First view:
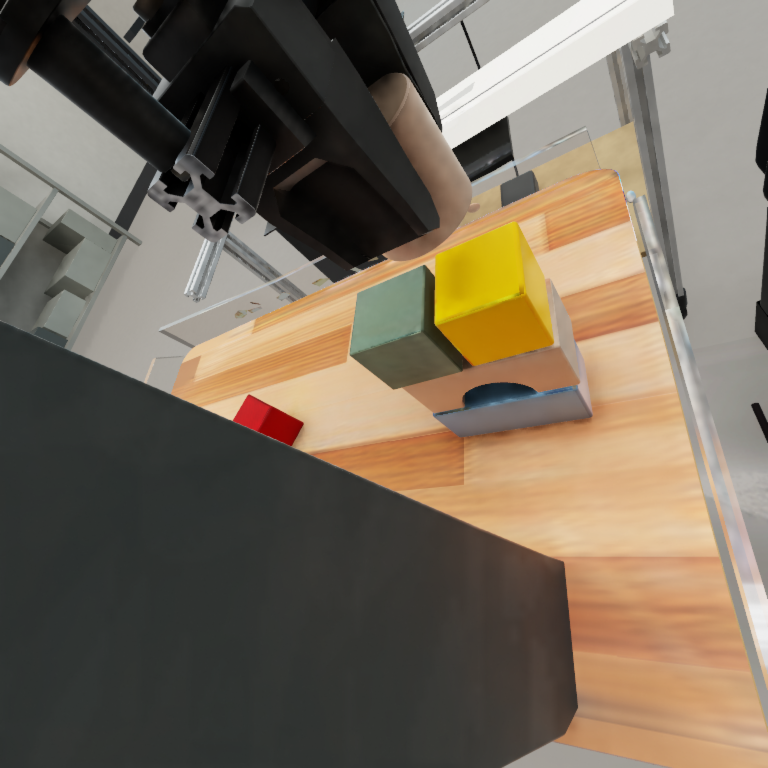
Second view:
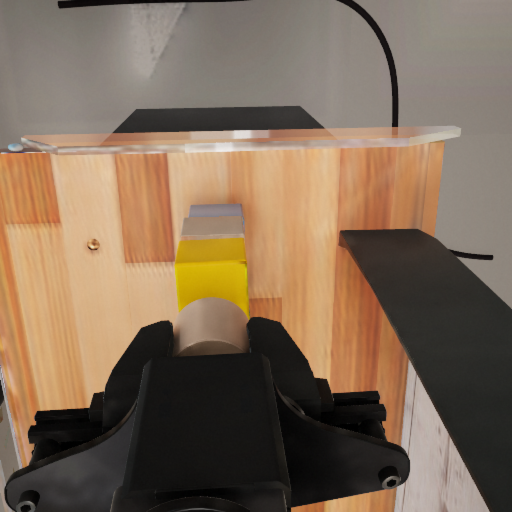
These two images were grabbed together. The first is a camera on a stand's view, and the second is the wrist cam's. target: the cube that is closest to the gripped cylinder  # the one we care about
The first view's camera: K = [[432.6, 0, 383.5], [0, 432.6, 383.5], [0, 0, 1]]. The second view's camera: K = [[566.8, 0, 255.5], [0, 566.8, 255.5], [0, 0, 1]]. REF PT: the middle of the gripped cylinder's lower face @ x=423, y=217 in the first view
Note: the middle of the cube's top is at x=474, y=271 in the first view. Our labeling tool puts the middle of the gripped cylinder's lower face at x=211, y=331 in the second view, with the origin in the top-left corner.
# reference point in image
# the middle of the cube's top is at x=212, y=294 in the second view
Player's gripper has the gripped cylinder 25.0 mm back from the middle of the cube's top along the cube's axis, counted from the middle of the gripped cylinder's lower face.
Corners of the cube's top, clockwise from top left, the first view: x=433, y=254, x=515, y=217, x=525, y=293, x=432, y=325
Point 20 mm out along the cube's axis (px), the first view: x=443, y=226
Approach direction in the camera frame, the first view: [0.57, 0.43, 0.70]
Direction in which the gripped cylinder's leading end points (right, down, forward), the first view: [0.58, 0.42, 0.70]
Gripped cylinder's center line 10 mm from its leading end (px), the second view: x=211, y=345
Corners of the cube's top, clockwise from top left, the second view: x=173, y=264, x=247, y=260, x=250, y=322, x=179, y=327
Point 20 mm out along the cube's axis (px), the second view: x=212, y=317
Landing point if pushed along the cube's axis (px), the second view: x=212, y=301
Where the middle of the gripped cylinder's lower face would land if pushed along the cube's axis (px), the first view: x=464, y=274

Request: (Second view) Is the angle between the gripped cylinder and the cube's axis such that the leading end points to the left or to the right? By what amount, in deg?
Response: 0.5° left

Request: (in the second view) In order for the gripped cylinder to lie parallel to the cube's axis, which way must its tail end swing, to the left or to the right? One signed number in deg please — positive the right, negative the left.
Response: -0.5

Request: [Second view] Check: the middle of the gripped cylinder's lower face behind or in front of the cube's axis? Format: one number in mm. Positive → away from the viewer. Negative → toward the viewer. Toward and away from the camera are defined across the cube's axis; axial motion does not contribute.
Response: +3

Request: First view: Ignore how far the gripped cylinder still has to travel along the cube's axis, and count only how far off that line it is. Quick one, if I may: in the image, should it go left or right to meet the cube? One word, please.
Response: right

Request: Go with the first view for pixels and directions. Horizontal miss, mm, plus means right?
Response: -3 mm
